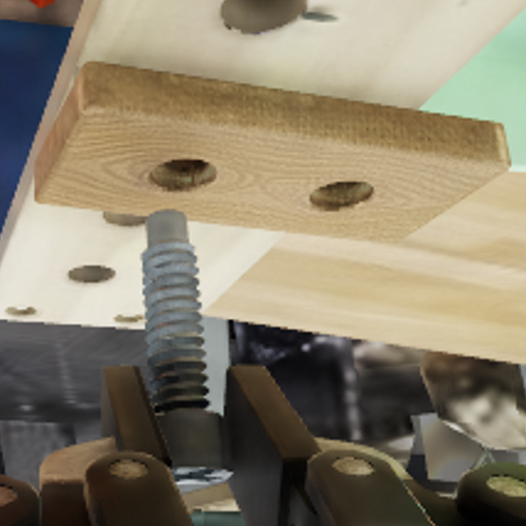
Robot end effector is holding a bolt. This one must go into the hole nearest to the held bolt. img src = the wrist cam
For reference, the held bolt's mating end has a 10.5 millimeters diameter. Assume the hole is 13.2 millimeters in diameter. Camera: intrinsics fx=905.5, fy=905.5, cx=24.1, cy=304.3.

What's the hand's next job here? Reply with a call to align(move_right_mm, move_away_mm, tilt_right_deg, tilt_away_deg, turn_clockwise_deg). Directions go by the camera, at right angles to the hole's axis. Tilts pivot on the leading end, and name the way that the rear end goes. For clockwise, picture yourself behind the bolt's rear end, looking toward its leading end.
align(3.7, -0.2, -1, 0, 0)
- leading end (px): (166, 217)
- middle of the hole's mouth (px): (182, 175)
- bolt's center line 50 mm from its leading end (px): (184, 464)
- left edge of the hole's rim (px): (149, 178)
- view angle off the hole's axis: 61.9 degrees
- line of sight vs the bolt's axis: 64.3 degrees
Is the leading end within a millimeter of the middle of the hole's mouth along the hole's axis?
no
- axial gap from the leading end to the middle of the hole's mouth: 9.0 mm
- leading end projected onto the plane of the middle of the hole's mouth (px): (164, 177)
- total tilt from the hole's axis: 1.4 degrees
